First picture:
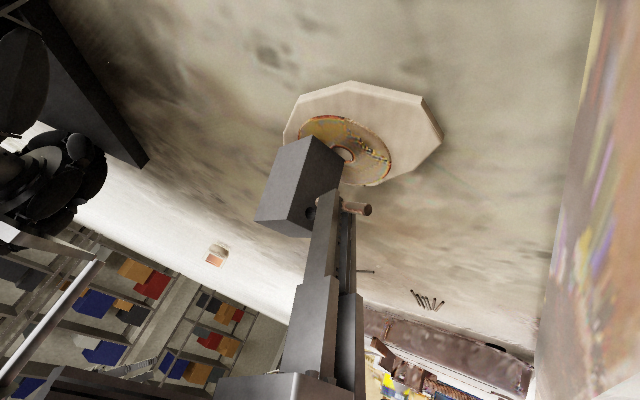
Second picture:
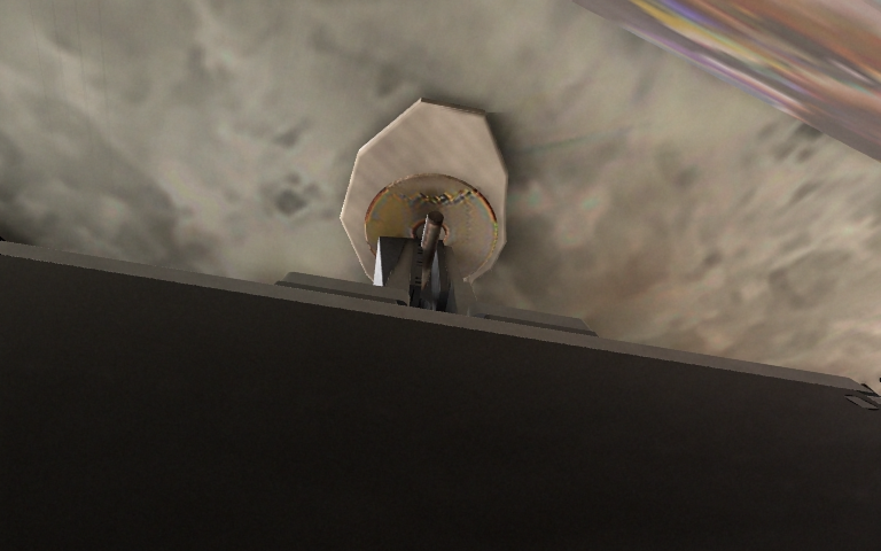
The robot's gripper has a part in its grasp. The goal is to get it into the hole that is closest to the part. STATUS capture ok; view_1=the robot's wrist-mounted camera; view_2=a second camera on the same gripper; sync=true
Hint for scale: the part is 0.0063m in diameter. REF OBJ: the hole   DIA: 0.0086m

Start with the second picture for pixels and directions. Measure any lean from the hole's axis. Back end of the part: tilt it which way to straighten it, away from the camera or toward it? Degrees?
Away from the camera, 12°
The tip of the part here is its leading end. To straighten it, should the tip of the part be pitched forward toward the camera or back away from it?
The tip should be pitched forward toward the camera.
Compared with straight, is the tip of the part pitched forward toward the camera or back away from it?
The tip is pitched back away from the camera.
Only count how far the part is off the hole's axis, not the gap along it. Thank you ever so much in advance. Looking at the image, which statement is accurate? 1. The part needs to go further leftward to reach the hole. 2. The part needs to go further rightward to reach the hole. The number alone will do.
2
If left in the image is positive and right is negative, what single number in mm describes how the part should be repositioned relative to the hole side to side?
-2.2 mm
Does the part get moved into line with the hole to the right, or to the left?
right
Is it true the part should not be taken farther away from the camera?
Yes
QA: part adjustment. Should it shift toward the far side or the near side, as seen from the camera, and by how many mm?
Near side, 7.0 mm
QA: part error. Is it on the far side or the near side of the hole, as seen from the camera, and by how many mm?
Far side, 7.0 mm
